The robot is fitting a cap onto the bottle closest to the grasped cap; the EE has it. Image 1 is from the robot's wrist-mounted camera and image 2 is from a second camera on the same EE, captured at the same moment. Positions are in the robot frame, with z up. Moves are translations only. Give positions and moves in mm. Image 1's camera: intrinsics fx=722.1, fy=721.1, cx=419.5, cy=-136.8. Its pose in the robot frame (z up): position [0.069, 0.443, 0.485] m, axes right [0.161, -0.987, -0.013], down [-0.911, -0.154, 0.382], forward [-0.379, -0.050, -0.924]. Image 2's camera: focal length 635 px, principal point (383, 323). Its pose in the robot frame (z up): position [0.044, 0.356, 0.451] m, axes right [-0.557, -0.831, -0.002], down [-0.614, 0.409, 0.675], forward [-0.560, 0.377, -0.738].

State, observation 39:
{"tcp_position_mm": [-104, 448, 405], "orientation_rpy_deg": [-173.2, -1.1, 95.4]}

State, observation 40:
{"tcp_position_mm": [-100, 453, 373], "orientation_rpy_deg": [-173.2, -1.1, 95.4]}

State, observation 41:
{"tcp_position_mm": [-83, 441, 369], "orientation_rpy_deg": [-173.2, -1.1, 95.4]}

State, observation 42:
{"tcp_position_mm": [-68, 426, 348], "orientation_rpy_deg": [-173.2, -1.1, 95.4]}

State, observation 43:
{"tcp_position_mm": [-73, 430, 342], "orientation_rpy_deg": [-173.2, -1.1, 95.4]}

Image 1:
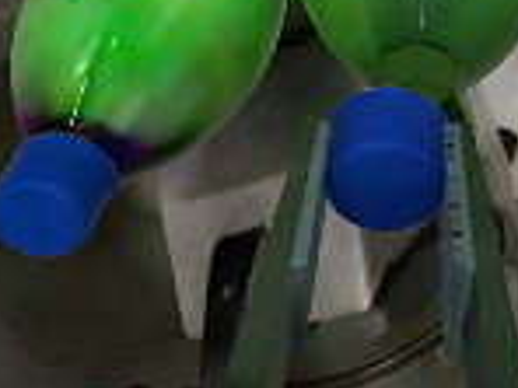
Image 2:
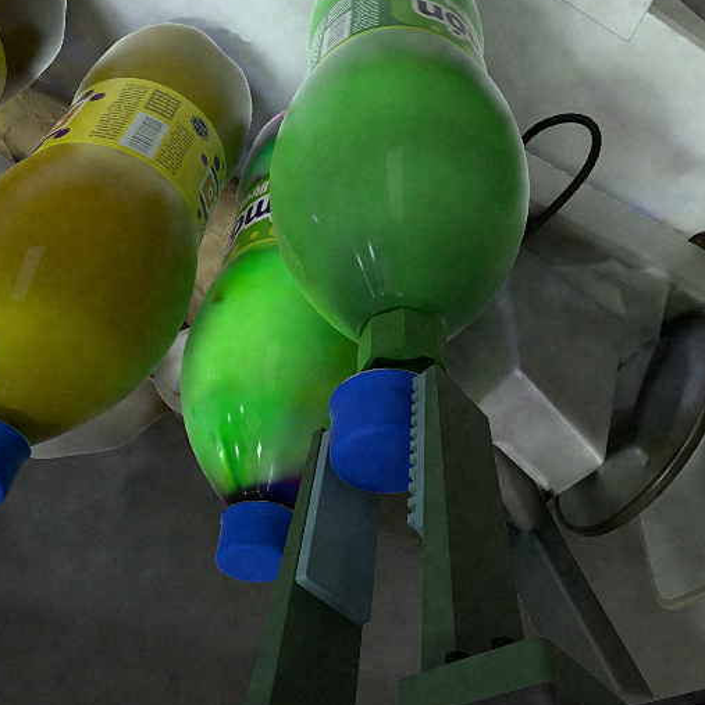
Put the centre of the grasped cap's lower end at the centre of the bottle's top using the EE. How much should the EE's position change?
[3, -7, -5]
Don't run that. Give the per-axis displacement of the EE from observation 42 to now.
[-5, 4, -6]
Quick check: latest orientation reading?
[-173.2, -1.1, 95.4]
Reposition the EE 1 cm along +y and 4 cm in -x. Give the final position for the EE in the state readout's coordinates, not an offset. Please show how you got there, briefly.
Now at [-73, 430, 342]
Move by [-40, 10, 0]
x: -73 - 40 = -113
y: 430 + 10 = 440
z: 342 + 0 = 342
=> [-113, 440, 342]
